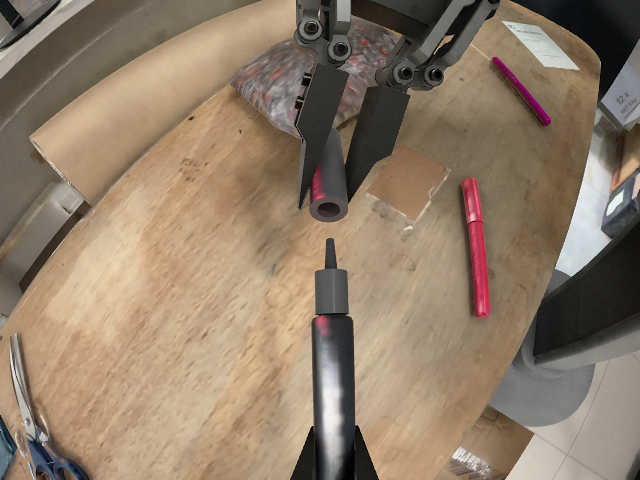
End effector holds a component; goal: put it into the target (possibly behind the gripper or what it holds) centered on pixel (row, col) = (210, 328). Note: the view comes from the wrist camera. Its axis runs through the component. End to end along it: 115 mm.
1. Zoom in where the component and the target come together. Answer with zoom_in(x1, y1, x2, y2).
zoom_in(280, 170, 430, 320)
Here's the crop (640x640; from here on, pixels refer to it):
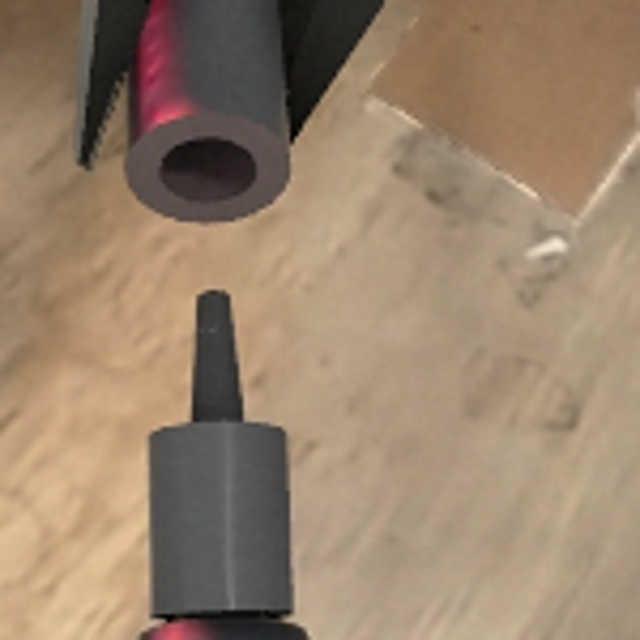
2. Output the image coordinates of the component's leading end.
(213, 293)
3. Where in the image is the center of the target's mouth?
(208, 171)
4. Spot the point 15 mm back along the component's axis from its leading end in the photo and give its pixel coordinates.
(218, 466)
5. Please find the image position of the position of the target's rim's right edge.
(257, 169)
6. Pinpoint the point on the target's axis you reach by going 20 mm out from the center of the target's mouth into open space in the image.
(212, 351)
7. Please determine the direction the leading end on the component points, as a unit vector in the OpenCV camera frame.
[-0.02, -0.95, 0.30]
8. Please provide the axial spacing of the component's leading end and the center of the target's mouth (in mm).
14.0
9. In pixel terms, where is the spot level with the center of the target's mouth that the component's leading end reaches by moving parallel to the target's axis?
(210, 170)
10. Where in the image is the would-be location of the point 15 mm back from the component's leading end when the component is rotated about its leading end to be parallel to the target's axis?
(216, 445)
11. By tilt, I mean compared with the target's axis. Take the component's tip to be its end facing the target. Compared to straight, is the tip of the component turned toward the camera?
Yes
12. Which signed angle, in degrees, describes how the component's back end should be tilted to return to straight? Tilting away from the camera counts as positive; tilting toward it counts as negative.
-19°
